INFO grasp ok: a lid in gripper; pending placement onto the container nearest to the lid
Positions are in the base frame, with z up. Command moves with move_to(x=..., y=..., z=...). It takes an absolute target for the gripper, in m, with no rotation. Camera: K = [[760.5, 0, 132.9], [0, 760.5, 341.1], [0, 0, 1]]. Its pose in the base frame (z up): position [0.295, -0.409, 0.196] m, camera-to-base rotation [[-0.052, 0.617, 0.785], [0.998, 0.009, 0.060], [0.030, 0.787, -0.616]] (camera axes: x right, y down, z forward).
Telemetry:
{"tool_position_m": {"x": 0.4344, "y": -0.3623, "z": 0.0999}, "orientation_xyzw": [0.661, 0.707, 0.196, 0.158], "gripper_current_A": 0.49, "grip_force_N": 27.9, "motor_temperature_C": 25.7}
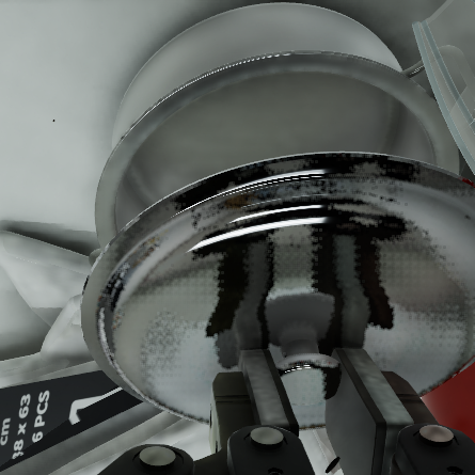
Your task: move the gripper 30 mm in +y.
move_to(x=0.4344, y=-0.3323, z=0.0999)

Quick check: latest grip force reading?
27.9 N
